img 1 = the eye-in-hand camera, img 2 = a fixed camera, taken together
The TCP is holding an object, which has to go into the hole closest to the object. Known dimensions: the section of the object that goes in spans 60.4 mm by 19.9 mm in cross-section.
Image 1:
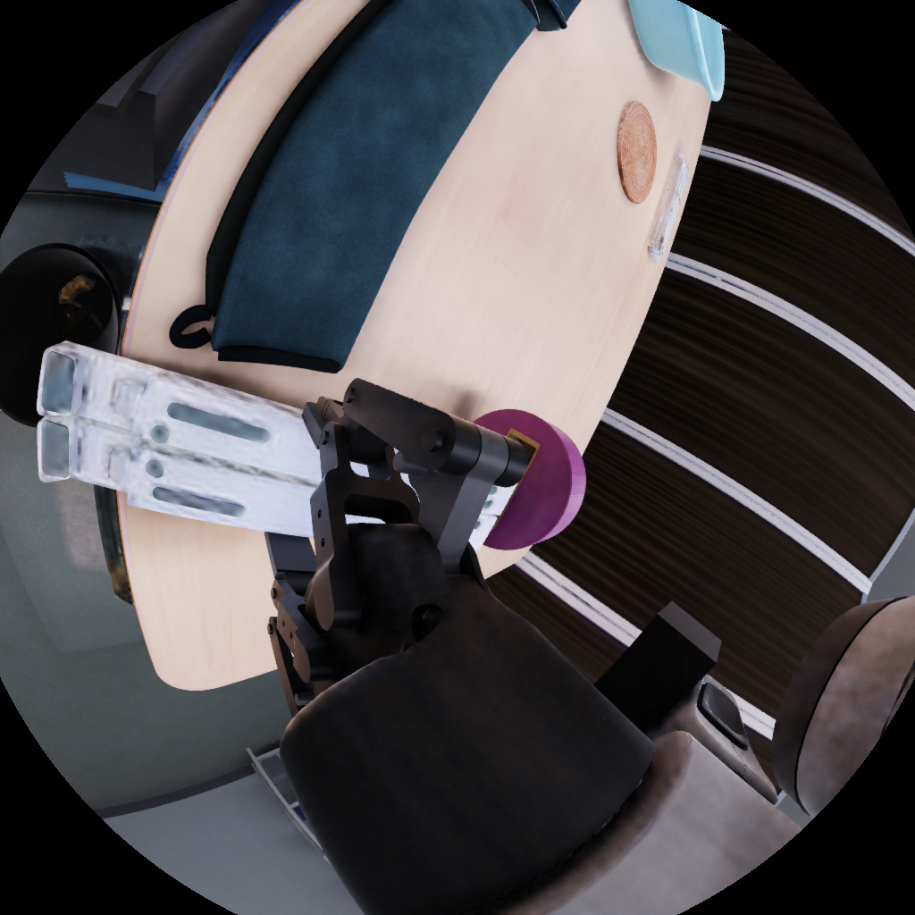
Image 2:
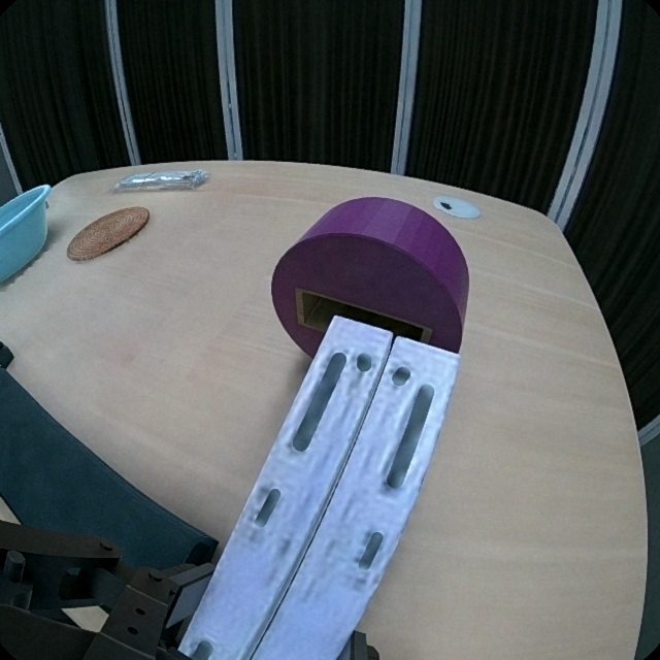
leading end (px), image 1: [490, 510]
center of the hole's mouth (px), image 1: [502, 479]
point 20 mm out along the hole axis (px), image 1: [489, 478]
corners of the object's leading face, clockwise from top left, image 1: [502, 468], [519, 482], [478, 551], [464, 536]
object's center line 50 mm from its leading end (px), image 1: [438, 502]
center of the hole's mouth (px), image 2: [359, 325]
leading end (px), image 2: [396, 342]
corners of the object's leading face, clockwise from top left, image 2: [335, 312], [462, 354], [450, 370], [338, 332]
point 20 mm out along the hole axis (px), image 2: [345, 353]
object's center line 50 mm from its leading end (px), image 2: [357, 443]
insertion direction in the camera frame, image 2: [0.40, -0.67, 0.62]
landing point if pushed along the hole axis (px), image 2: [401, 327]
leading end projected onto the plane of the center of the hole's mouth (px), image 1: [497, 510]
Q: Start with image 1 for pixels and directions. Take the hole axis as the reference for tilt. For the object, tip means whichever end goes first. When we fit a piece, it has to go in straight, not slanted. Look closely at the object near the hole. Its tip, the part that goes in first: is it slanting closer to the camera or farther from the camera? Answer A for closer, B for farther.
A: A
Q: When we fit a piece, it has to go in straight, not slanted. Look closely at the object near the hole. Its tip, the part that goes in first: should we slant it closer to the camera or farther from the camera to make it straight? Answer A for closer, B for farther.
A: B
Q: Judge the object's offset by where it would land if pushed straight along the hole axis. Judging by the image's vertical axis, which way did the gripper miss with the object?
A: Down
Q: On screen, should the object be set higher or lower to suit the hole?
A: higher
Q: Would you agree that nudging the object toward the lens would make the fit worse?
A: No
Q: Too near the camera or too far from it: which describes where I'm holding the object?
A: Too far from it.
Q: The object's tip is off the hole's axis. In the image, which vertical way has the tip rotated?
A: Down
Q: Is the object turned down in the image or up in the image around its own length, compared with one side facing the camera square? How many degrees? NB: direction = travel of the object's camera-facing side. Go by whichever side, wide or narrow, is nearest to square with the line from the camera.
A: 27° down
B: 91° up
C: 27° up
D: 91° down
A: A
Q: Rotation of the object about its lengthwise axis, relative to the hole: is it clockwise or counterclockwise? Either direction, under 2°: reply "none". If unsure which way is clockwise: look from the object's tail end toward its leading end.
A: none
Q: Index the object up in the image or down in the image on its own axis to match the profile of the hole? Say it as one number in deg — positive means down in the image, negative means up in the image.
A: -1
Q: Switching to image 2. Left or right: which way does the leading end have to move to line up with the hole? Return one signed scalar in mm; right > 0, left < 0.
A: -20
